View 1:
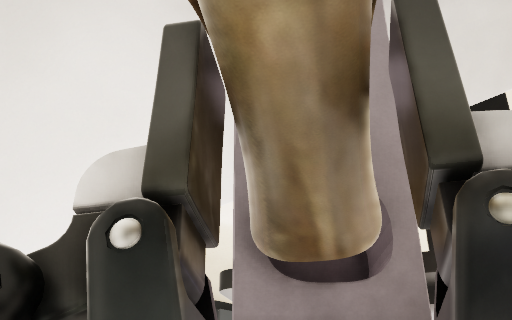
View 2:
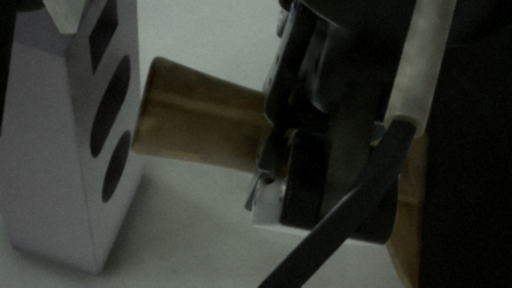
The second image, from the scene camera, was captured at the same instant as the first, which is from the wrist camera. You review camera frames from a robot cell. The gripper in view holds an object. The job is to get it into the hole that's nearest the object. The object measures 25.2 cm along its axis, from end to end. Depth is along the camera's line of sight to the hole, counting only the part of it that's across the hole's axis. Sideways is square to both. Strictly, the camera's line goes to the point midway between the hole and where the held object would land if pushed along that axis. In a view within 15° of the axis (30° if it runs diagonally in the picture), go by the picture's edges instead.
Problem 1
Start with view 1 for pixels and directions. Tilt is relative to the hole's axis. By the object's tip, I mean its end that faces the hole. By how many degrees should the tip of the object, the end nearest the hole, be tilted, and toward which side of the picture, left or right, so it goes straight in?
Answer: 12° to the left
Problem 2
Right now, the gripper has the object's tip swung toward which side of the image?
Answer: Right
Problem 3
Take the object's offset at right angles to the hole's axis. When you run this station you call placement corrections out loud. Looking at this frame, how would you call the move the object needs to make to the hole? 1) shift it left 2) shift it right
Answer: 2
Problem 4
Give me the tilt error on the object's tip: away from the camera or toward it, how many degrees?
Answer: Toward the camera, 6°
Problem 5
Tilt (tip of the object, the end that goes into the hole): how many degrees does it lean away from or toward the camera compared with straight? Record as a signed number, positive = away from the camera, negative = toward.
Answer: -6°
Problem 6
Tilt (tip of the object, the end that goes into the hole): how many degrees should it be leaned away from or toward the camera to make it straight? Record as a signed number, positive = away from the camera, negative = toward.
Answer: 6°
